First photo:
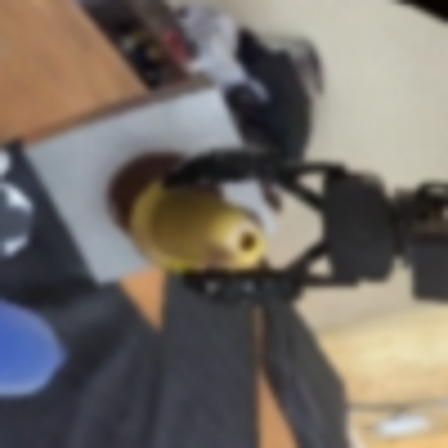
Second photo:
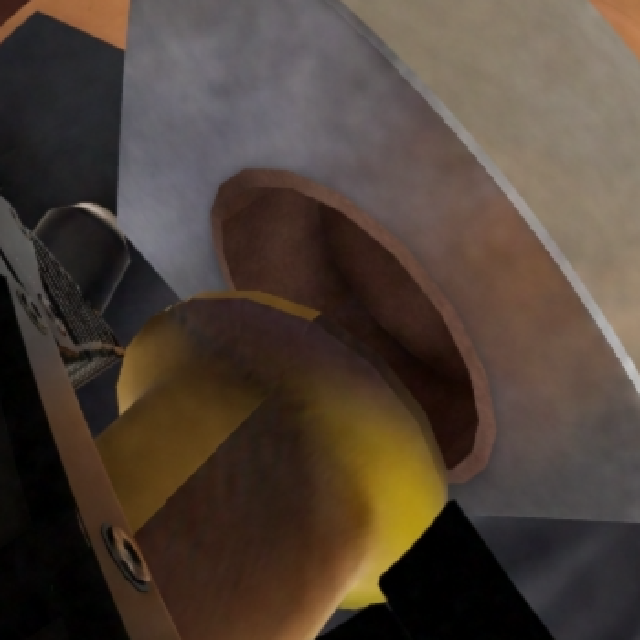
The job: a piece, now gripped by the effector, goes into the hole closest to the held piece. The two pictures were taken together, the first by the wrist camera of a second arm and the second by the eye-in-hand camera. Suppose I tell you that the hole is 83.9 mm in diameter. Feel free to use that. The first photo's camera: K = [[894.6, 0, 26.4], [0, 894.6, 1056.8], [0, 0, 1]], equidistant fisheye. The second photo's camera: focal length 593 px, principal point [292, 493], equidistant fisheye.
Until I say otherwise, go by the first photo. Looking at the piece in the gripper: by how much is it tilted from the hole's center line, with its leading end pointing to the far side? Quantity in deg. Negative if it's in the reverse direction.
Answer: +2.1
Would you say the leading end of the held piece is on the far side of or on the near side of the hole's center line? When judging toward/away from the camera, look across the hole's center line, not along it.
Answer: far side
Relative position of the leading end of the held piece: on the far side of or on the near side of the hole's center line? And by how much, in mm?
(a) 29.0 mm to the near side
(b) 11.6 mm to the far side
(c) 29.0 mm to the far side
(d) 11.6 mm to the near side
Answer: b
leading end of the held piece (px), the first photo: [176, 223]
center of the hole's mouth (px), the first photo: [165, 200]
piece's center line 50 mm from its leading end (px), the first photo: [213, 232]
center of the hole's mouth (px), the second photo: [336, 339]
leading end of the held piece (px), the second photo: [269, 465]
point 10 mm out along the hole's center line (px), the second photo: [307, 364]
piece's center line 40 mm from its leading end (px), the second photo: [162, 586]
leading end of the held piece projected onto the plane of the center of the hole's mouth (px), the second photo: [369, 376]
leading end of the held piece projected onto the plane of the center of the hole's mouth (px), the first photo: [172, 211]
